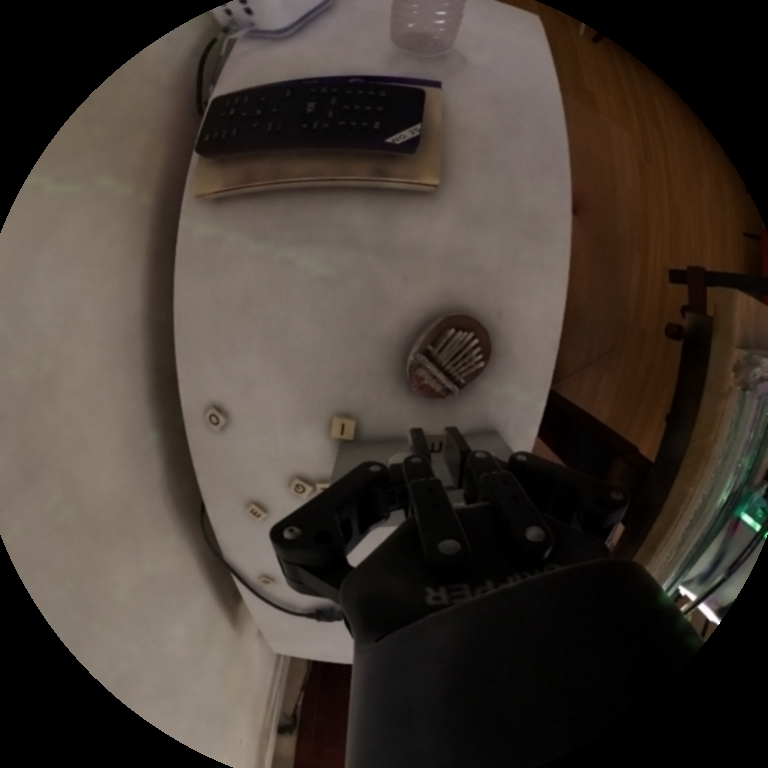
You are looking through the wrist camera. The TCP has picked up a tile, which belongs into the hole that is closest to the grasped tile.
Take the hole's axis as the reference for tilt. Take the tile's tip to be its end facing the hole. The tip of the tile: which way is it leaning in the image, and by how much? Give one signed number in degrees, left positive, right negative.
4°
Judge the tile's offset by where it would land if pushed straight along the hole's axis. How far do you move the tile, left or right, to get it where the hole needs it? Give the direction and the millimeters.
11.3 mm right
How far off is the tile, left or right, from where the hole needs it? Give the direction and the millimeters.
11.3 mm left
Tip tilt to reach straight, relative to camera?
8° toward the camera.
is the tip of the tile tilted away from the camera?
yes
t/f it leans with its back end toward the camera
true
